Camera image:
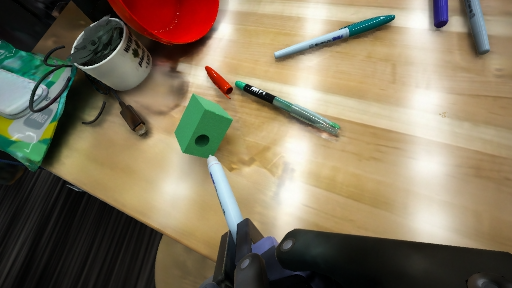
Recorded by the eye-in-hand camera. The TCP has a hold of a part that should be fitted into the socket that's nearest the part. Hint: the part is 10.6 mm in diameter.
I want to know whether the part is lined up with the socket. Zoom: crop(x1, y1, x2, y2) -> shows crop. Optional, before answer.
crop(170, 110, 270, 210)
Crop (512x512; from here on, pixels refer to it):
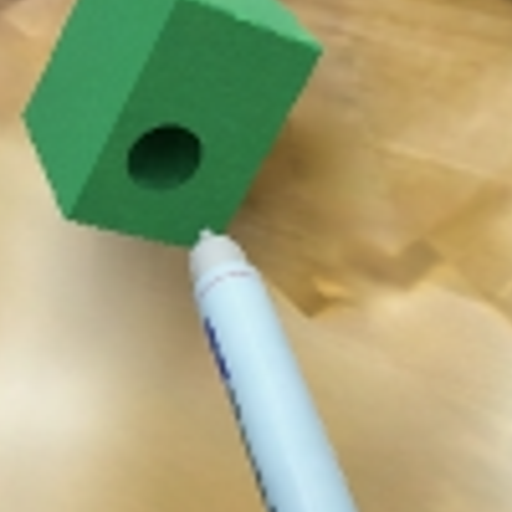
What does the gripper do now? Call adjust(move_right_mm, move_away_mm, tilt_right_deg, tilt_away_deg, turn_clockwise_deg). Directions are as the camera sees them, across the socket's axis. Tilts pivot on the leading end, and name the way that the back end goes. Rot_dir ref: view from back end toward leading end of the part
adjust(0.4, -2.1, 6, -2, 0)
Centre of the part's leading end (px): (204, 230)
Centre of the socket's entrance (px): (165, 158)
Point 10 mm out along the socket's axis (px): (181, 186)
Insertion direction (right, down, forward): [-0.47, -0.49, 0.73]
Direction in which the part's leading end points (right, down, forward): [-0.39, -0.57, 0.72]
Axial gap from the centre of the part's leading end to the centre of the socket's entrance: 21.0 mm
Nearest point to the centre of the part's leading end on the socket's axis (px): (201, 220)
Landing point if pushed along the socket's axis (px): (168, 168)
